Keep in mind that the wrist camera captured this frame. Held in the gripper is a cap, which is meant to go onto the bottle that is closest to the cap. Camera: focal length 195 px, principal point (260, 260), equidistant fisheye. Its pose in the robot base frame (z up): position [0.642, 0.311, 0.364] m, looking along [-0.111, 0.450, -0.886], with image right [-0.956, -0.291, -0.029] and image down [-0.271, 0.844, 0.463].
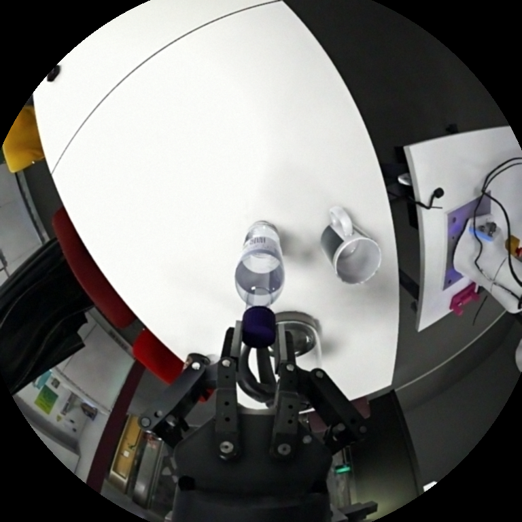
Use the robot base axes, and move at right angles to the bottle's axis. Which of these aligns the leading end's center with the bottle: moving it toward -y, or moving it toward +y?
+y
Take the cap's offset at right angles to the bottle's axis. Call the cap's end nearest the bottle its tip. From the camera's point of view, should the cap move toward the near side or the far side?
Toward the far side.
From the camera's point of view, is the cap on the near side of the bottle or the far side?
The near side.
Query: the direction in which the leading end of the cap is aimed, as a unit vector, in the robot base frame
[0.01, 0.02, -1.00]
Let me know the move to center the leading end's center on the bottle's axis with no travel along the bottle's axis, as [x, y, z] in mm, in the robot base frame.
[0.0, 5.8, 0.0]
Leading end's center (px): (259, 317)
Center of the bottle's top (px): (258, 298)
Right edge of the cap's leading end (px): (275, 318)
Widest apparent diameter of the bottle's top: 29 px
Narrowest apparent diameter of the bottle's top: 23 px
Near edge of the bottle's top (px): (259, 286)
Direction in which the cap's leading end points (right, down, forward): [0.02, -0.45, 0.89]
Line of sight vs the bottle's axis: 39°
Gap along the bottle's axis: 34 mm
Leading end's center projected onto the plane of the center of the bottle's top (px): (260, 294)
